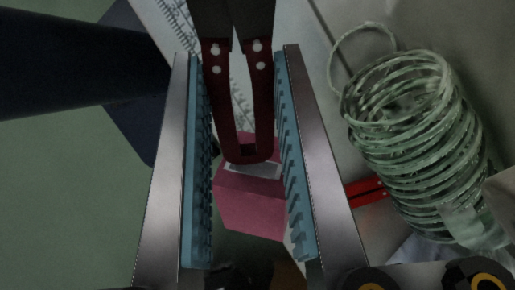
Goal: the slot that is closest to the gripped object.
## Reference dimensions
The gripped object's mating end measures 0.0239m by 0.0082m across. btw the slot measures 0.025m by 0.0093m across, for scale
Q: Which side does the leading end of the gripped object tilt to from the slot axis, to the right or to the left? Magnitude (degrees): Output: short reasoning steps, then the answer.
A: Leading end at (249, 158)
50 mm back along its center line: (240, 83)
If it were straight, that would be at (239, 74)
The difference has a component of 0.6 px to the right
At about 2.8 px/mm, that's 0.6 / 2.8 = 0.2 mm
Its tail end leans asin(0.2 / 50) = 0° that way
Final answer: 0 degrees
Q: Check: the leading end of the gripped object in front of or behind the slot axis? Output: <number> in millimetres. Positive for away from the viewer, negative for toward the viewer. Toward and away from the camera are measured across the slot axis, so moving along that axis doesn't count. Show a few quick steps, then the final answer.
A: Leading end at (249, 158), slot at (253, 166)
Gap along the axis ≈ 6.9 mm
Pushed straight in, it lands at (250, 166)
Its miss has a component of 0.4 px away from the viewer
Scale that way ≈ 1.53 px/mm
Offset = 0.4 / 1.53 = 0.3 mm
Final answer: +0.3
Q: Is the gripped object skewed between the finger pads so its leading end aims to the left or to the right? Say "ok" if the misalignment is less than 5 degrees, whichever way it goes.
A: ok
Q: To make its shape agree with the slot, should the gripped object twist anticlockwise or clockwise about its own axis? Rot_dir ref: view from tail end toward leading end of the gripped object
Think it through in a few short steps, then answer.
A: Across its leading end, its midline runs from (234, 159) to (263, 156)
Matched to the slot, that would run from (235, 155) to (263, 161)
So it's rolled about 20° anticlockwise
Final answer: Clockwise
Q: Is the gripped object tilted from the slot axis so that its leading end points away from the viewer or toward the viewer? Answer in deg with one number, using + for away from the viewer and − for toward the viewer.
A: +6
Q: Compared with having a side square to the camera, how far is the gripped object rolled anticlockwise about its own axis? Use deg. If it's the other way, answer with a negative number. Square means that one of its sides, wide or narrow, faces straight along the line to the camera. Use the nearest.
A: -1
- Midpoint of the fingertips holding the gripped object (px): (240, 81)
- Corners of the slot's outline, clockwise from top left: (233, 155), (278, 163), (274, 178), (228, 169)
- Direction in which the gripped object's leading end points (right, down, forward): [0.03, 0.57, 0.82]
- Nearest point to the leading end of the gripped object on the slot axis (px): (252, 158)
